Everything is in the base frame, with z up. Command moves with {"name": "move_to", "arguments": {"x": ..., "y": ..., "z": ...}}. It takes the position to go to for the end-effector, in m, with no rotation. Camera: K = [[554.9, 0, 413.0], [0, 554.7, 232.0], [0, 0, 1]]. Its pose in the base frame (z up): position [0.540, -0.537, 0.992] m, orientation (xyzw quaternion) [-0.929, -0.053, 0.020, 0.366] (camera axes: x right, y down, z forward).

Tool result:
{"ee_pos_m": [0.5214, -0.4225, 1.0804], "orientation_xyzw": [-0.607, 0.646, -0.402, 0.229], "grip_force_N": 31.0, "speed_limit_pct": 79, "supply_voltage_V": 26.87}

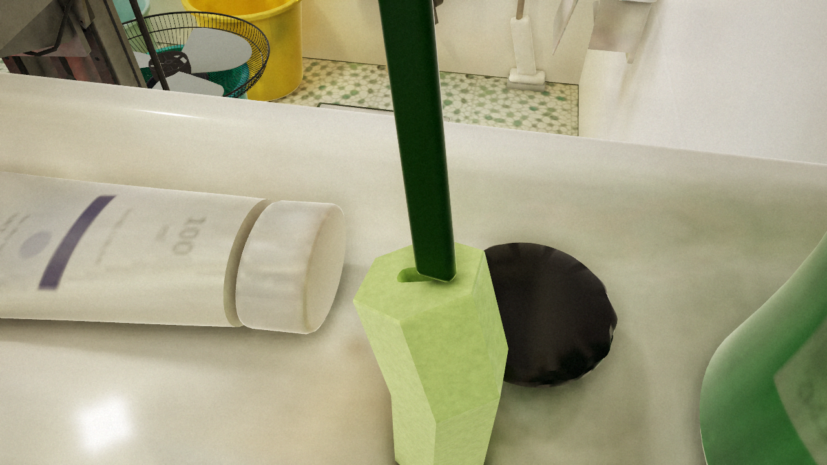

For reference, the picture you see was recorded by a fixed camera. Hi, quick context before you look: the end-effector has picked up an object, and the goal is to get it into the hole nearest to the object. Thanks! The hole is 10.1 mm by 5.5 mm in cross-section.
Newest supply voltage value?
26.87 V
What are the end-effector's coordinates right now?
[0.5214, -0.4225, 1.0804]
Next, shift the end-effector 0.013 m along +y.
{"name": "move_to", "arguments": {"x": 0.5214, "y": -0.4095, "z": 1.0804}}
